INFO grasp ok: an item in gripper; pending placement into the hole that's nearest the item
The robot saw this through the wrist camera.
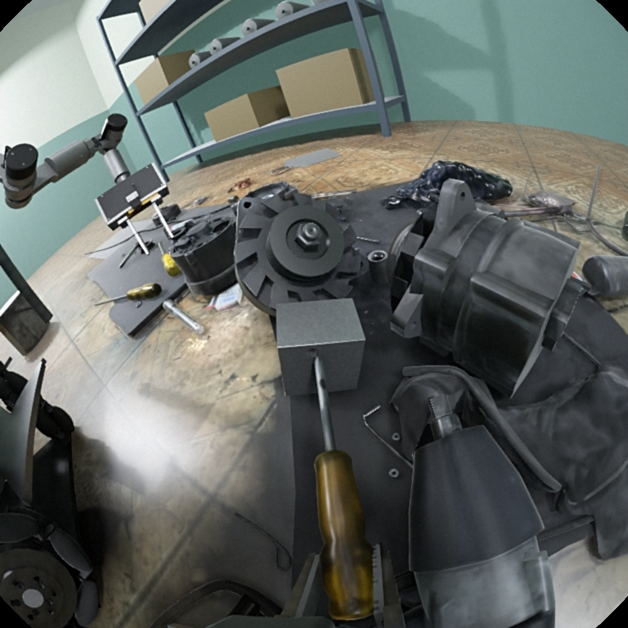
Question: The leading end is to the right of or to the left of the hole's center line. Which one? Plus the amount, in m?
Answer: 0.0031 m right
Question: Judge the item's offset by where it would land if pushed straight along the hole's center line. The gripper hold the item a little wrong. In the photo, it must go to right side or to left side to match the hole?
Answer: Left side
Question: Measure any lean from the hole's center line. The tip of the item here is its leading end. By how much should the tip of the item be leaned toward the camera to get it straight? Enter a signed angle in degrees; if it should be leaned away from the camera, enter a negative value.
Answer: 5°
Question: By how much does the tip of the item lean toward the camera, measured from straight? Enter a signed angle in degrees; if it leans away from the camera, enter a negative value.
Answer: -5°
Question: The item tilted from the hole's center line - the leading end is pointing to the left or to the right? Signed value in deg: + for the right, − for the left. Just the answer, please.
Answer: 0
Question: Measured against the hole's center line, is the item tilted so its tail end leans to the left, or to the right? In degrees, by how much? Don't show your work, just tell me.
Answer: 0°
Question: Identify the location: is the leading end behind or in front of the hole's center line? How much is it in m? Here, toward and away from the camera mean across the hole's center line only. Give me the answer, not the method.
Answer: 0.0003 m behind
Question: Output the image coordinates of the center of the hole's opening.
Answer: (313, 353)
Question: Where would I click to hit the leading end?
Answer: (317, 354)
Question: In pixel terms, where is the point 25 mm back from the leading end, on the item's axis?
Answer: (320, 379)
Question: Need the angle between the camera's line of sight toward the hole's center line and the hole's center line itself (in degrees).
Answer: 50
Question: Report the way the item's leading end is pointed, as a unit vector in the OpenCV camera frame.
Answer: [-0.09, -0.60, 0.79]
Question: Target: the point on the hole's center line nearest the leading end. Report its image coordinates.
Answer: (313, 355)
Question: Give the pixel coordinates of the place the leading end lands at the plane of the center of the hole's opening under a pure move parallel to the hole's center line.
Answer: (317, 352)
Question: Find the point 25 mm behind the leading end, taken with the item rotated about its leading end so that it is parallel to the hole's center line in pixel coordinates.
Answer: (321, 380)
